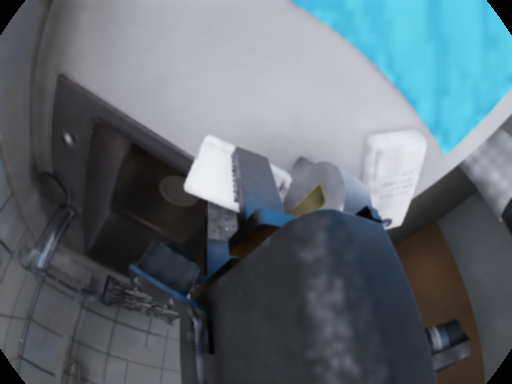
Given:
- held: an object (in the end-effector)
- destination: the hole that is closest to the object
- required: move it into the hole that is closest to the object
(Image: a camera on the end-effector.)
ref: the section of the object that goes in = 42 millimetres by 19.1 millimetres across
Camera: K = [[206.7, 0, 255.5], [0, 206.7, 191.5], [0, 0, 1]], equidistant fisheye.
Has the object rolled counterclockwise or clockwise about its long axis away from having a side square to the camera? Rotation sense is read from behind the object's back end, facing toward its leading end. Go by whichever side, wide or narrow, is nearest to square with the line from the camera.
Clockwise
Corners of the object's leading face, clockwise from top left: (287, 172), (294, 179), (268, 223), (263, 213)
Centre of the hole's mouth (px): (304, 209)
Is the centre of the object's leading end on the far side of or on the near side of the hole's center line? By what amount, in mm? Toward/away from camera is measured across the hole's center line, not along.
Far side, 2 mm
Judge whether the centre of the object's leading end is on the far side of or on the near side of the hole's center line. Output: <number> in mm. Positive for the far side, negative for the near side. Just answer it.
2
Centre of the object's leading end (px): (278, 197)
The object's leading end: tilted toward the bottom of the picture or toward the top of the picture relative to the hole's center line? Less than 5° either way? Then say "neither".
neither
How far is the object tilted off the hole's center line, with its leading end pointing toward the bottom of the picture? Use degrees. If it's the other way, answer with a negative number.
1
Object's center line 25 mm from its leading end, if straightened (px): (249, 185)
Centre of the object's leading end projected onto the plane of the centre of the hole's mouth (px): (303, 208)
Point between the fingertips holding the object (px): (234, 179)
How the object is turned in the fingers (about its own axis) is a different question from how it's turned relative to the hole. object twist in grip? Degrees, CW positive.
-25°
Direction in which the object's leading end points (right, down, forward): [0.87, 0.38, 0.32]
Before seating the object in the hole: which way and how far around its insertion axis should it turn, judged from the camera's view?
clockwise 26°
